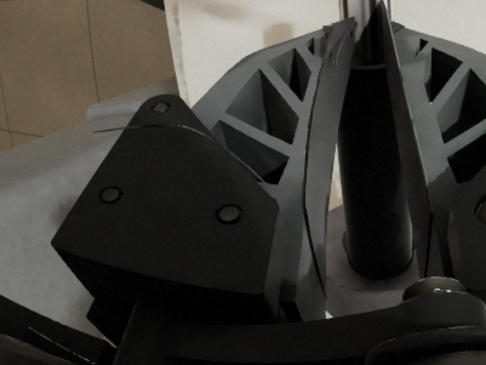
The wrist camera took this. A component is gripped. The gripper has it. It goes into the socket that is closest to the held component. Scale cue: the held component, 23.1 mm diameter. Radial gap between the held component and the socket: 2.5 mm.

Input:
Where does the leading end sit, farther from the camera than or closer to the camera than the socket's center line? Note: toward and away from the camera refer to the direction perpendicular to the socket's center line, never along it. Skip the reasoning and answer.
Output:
Closer

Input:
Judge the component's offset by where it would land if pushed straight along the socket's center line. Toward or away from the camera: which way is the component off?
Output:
Toward the camera

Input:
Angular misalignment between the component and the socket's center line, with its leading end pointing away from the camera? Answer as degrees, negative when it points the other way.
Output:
-2

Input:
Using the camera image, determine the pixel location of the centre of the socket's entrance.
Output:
(379, 239)

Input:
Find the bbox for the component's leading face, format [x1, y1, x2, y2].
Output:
[347, 237, 413, 280]

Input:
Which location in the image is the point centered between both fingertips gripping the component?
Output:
(366, 13)

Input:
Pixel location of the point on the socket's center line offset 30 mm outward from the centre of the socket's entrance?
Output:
(376, 181)

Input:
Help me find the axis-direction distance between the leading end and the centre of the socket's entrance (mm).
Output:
0.8

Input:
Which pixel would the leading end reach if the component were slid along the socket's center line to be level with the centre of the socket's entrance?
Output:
(380, 259)
